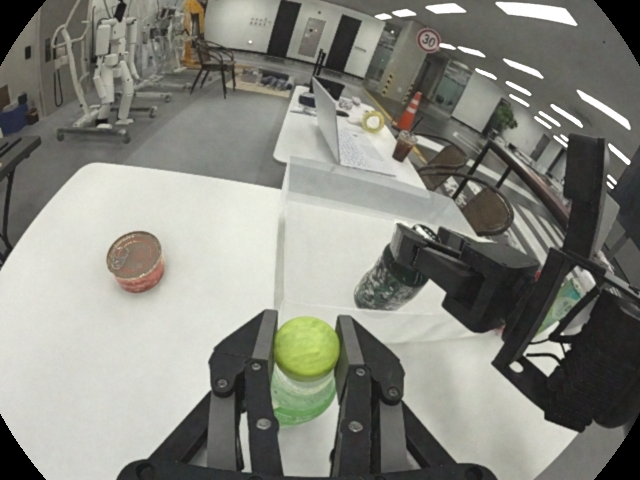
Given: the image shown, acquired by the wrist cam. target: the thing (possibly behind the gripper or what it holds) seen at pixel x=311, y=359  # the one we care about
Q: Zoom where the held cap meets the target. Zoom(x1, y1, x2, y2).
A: zoom(250, 300, 370, 420)
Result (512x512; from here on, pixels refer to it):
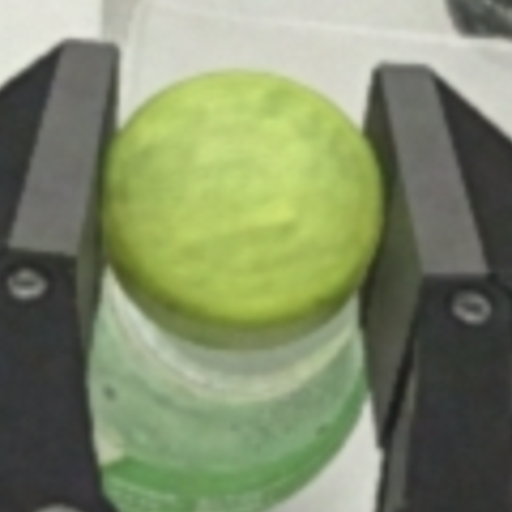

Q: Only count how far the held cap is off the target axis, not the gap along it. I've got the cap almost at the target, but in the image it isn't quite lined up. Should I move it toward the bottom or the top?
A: bottom

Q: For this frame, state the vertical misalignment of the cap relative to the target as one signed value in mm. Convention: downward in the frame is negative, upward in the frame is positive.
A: +2.3 mm

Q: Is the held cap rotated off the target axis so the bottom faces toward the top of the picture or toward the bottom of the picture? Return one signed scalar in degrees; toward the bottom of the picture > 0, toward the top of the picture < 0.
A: 0.7

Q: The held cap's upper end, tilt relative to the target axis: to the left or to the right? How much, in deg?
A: Left, 10.4 degrees
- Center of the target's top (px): (263, 254)
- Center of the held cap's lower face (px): (237, 223)
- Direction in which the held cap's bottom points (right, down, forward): [-0.10, 0.71, 0.70]
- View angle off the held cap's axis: 20.0 degrees
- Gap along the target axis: 3.5 mm
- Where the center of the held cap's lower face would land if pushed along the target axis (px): (230, 232)
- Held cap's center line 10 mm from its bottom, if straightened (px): (259, 194)
